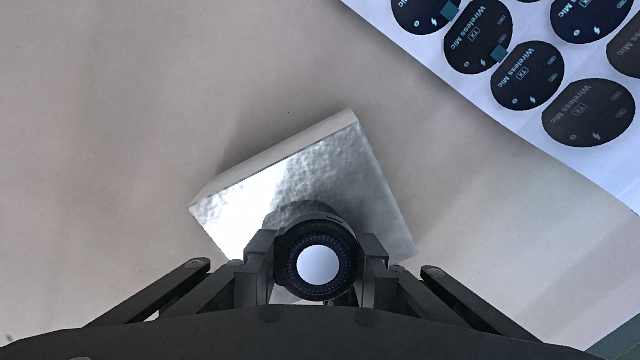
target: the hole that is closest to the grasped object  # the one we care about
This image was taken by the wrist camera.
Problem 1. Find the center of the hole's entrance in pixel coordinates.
(304, 235)
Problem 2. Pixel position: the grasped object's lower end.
(315, 249)
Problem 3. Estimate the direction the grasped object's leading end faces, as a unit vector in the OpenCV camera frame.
[-0.01, -0.15, 0.99]
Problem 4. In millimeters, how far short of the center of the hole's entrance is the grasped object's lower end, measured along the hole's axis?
6 mm
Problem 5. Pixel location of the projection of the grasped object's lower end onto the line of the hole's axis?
(303, 246)
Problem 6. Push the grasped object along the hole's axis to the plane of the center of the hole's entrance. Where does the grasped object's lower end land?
(315, 239)
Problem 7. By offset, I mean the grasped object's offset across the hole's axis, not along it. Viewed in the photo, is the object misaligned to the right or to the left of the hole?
Right
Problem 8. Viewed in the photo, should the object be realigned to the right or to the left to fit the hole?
Left
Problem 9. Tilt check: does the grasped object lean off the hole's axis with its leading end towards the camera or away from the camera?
Away
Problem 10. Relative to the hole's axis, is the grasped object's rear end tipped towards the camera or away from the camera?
Towards
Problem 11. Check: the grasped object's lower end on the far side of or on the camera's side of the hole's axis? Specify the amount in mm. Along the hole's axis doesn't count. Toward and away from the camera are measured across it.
1 mm to the far side
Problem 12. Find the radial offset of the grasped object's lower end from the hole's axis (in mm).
5
